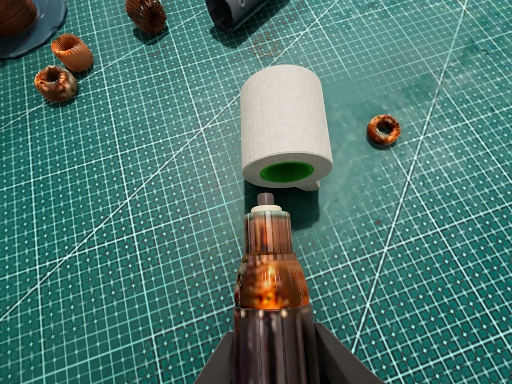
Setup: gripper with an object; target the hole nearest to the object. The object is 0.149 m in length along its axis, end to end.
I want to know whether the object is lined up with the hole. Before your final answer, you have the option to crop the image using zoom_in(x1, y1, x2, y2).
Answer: zoom_in(120, 114, 390, 384)
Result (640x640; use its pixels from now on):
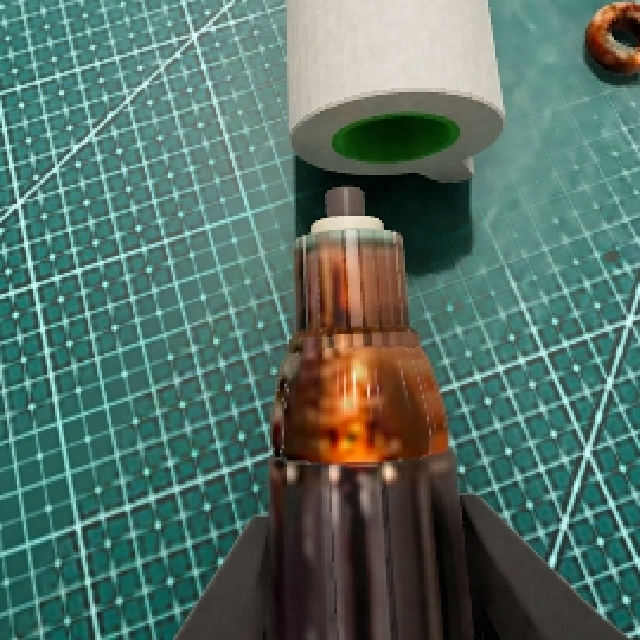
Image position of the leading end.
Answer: [344, 191]
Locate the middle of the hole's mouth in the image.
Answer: [395, 140]
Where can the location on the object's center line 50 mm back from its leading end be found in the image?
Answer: [362, 497]
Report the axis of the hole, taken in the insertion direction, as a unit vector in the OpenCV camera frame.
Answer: [-0.04, -0.95, 0.32]
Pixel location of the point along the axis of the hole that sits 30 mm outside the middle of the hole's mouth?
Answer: [409, 303]
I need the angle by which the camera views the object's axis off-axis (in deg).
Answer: 74°
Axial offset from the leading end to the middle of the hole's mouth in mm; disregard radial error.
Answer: 9.6 mm
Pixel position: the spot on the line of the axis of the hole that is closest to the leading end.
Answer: [399, 189]
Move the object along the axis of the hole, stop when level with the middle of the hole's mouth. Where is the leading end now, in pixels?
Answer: [341, 141]
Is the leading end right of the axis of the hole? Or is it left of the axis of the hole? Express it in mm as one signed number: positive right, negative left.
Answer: -9.9
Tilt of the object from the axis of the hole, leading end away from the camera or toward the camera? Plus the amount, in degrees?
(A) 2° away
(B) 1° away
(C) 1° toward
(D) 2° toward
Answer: D
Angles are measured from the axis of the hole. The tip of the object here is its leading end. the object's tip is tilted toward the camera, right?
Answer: yes
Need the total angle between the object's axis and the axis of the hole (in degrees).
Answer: 2°
